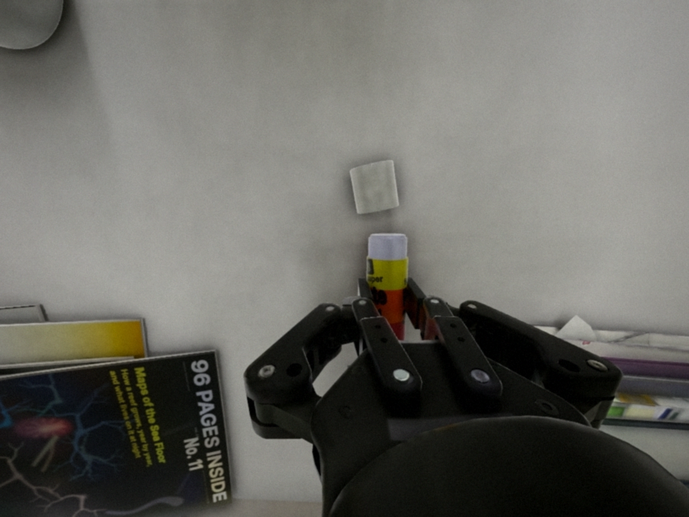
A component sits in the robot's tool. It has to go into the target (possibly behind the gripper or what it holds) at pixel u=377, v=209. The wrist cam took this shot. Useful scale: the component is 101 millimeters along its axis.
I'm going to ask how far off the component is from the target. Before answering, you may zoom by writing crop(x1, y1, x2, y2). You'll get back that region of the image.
crop(280, 150, 480, 350)
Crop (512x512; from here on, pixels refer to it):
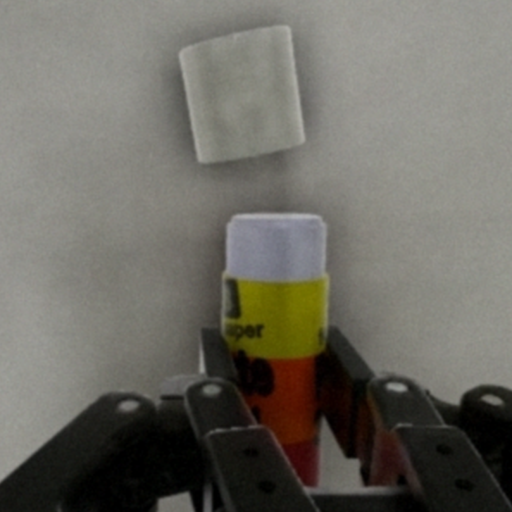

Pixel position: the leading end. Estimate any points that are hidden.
[276, 216]

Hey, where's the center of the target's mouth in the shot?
[250, 151]

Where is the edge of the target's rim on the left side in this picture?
[202, 160]

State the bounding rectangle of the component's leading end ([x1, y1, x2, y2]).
[231, 212, 322, 219]

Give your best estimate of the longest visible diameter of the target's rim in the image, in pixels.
101

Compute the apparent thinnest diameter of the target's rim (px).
9

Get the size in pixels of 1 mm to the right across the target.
3.7

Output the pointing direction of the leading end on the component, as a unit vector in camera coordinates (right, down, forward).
[-0.01, -0.98, -0.18]

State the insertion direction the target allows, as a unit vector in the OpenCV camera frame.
[-0.20, -0.94, -0.28]

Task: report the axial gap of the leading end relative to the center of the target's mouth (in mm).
18.2

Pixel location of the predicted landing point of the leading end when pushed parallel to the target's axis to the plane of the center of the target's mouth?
[266, 149]

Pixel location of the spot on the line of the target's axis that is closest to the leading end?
[260, 215]

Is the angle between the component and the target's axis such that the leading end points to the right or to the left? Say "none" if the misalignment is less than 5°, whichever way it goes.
Right

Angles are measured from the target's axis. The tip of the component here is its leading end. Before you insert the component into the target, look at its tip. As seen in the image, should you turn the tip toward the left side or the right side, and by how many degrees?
The left side, 10 degrees

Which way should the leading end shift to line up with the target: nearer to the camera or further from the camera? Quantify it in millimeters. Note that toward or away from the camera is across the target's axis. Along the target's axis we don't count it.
Can't tell exactly from this view: somewhere between 11.0 mm nearer and 10.0 mm further. A closer look or another angle would help.

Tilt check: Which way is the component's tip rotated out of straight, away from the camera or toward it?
The tip is rotated 7° away from the camera.

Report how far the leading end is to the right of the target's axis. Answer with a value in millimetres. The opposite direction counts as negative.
4.1

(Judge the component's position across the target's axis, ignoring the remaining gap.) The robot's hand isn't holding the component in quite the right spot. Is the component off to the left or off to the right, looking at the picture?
It's off to the right.
